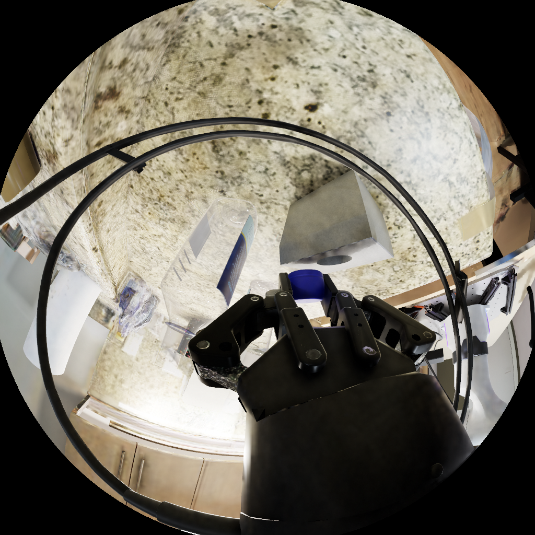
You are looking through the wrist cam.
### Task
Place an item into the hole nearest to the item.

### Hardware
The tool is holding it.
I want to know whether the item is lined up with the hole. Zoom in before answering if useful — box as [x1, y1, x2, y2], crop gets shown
[220, 210, 380, 370]
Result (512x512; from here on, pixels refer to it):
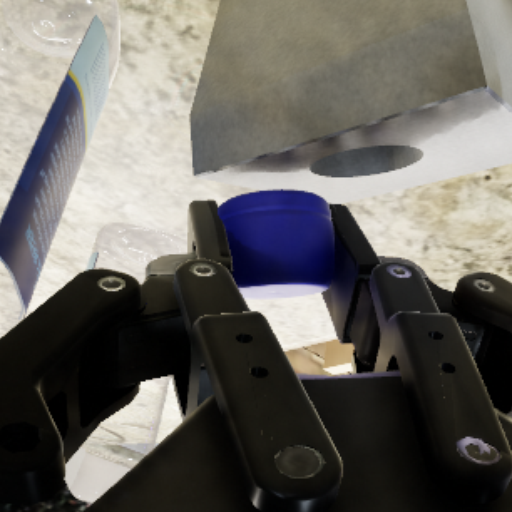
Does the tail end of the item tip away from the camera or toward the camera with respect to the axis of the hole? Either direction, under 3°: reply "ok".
Toward
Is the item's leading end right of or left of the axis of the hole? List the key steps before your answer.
Leading end at [272, 204], hole at [366, 162]
Gap along the axis ≈ 9.9 mm
Pushed straight in, it lands at [269, 168]
Its miss has a component of 98.1 px left
Scale that way ≈ 3.66 px/mm
Offset = 98.1 / 3.66 = 26.8 mm
So: Left
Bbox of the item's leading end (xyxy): [216, 187, 327, 219]
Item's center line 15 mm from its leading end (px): [275, 260]
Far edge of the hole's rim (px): [364, 176]
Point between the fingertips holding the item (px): [265, 235]
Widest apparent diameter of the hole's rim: 115 px
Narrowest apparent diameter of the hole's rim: 29 px
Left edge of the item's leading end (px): [217, 209]
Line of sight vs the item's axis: 74°
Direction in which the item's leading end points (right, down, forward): [-0.01, -0.95, 0.32]
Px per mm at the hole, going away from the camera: 0.9
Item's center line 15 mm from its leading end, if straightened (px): [276, 261]
